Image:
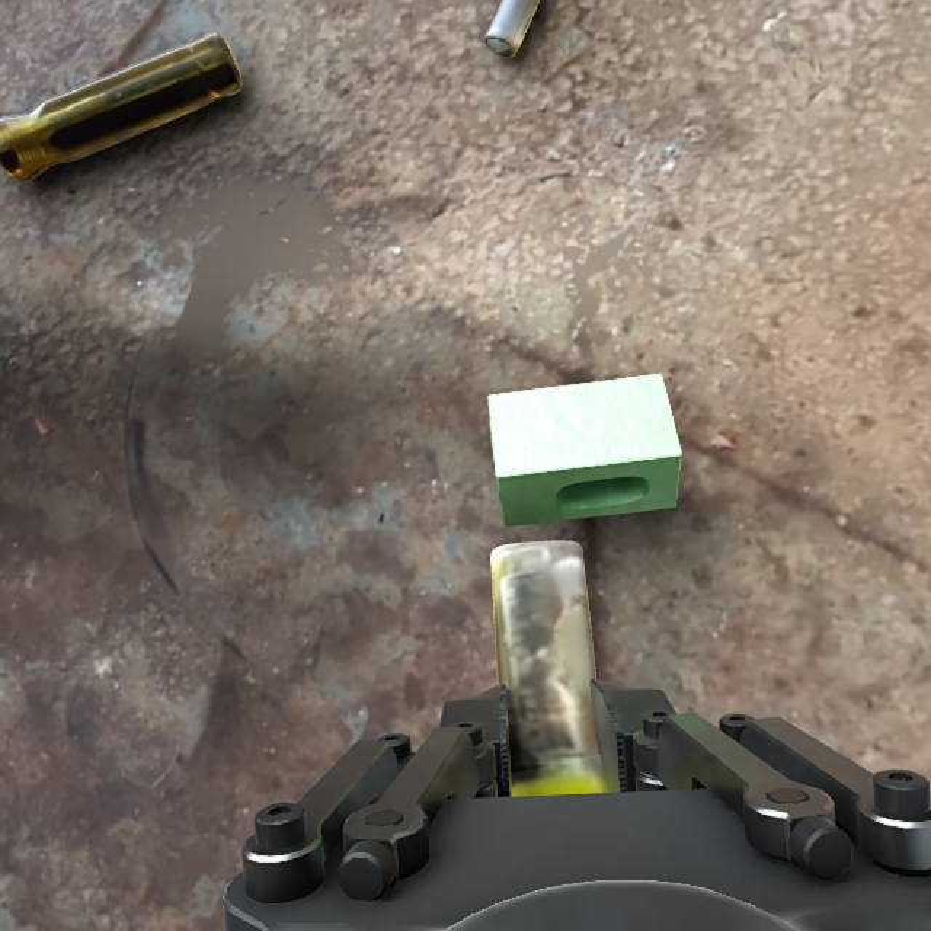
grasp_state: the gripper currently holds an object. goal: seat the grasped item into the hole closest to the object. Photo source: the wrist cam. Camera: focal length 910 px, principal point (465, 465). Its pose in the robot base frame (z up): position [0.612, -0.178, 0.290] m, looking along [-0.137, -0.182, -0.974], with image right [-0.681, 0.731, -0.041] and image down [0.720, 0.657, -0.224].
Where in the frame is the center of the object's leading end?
(535, 548)
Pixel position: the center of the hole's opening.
(602, 493)
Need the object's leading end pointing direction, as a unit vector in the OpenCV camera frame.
[-0.05, -0.85, 0.52]
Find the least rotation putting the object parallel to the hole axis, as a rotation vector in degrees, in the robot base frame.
[4, -4, 1]
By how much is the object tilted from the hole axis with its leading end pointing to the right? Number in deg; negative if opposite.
1.5
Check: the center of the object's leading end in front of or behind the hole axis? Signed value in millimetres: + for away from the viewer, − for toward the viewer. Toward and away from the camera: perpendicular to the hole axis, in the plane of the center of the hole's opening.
5
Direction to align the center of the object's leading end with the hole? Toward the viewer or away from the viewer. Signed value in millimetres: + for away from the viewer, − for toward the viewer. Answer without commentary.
-5
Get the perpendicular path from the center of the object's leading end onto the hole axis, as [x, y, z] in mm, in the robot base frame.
[-16.2, 10.7, 6.7]
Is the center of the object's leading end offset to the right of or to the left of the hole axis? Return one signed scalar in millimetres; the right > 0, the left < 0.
-20
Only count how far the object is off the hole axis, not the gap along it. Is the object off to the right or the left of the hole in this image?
The left
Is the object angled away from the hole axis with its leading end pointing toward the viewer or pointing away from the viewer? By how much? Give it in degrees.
5.7° toward
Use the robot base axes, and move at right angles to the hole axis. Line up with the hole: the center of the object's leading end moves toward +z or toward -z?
+z
